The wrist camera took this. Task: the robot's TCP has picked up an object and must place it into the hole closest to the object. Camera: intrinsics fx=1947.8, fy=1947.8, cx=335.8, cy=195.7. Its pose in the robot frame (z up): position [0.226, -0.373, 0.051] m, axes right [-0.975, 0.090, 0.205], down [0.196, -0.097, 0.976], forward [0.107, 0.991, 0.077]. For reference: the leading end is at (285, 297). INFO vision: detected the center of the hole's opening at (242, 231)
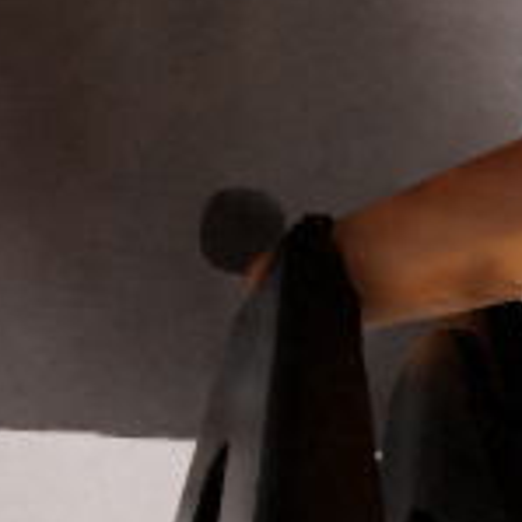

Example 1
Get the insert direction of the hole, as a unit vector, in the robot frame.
[0.41, 0.91, 0.00]
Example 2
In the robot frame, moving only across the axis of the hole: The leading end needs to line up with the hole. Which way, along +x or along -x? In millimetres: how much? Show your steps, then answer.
Move right ≈ 5.7 mm, along [-0.89, 0.40, 0.22]
Move down in the image ≈ -4.1 mm, along [0.20, -0.09, 0.98]
x: 5.7 × -0.89 + -4.1 × 0.2 = -5.9 mm
So: -x, 5.9 mm
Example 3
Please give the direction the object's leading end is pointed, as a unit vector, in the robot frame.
[0.40, 0.91, 0.14]
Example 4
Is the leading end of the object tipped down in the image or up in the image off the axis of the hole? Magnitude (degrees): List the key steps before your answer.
Leading end at (285, 297)
30 mm back along its center line: (409, 257)
If it were straight, that would be at (426, 325)
The difference has a component of 67.5 px up in the image
At about 16.31 px/mm, that's 67.5 / 16.31 = 4.1 mm
Its back end leans asin(4.1 / 30) = 8° that way, so its leading end points down in the image
So: Down, 8 degrees
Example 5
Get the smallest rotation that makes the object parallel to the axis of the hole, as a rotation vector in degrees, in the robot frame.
[-7, 3, 0]
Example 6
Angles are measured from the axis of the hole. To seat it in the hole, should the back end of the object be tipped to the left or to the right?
right
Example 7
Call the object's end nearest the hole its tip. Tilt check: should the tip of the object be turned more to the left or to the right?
left
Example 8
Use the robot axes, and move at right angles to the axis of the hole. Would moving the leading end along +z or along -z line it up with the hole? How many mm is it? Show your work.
Move right ≈ 5.7 mm, along [-0.89, 0.40, 0.22]
Move down in the image ≈ -4.1 mm, along [0.20, -0.09, 0.98]
z: 5.7 × 0.22 + -4.1 × 0.98 = -2.8 mm
So: -z, 2.8 mm
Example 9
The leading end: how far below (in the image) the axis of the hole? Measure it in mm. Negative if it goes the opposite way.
4.1
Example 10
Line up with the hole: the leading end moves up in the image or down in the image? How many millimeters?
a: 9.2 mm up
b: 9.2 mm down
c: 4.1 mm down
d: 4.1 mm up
d
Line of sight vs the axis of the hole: 16 degrees
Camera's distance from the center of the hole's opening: 18.1 cm
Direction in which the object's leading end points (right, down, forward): [-0.28, 0.13, 0.95]
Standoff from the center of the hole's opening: 32.3 mm
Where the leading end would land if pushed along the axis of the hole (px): (183, 276)
